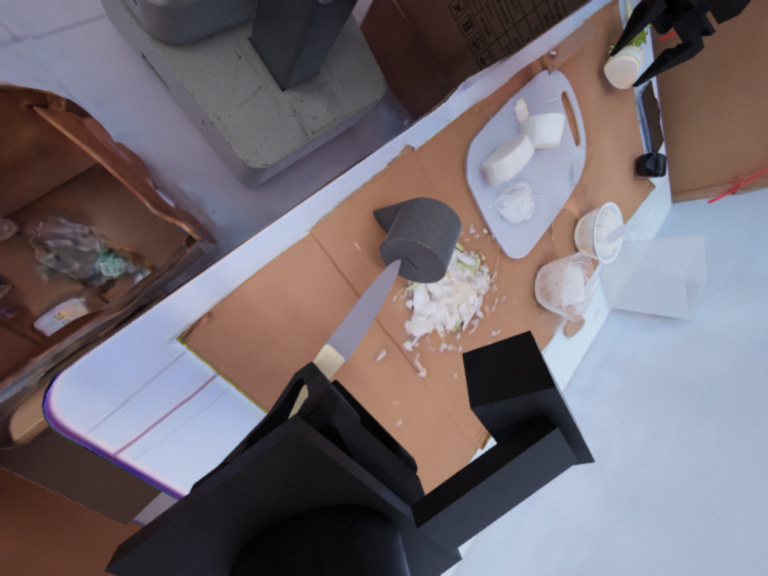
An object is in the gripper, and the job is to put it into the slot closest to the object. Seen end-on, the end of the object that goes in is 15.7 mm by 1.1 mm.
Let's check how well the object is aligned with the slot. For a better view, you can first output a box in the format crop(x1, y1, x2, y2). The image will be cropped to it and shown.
crop(360, 230, 460, 330)
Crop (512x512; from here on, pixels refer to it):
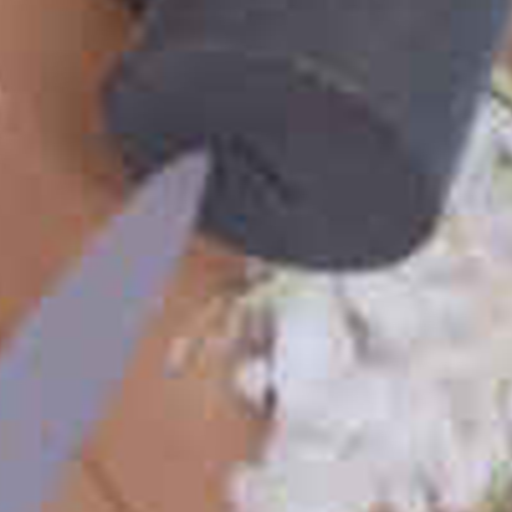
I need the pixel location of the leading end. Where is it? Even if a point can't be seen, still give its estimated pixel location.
(206, 153)
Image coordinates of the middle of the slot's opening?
(264, 169)
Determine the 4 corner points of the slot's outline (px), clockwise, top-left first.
(232, 140), (239, 138), (296, 197), (288, 198)
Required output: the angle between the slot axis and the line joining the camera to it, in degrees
57
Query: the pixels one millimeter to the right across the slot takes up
5.6
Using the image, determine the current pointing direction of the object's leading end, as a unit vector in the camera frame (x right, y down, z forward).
[0.48, -0.71, 0.52]
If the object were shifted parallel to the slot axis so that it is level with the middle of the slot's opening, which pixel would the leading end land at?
(213, 138)
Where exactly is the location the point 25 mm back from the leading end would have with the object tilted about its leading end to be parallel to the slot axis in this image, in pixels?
(152, 267)
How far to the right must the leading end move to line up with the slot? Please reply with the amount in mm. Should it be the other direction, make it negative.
10.5
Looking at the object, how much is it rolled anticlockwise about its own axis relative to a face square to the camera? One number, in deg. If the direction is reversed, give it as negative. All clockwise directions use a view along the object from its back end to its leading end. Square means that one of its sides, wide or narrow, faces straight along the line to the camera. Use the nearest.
-28
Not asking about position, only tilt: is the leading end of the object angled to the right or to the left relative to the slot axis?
right
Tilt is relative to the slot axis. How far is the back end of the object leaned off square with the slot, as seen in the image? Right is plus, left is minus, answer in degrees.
-7°
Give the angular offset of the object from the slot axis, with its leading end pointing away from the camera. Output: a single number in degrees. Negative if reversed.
6
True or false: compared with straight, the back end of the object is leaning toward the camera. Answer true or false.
true
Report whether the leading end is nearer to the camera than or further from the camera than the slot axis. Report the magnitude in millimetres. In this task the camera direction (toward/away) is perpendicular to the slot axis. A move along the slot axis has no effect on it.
2.2 mm nearer
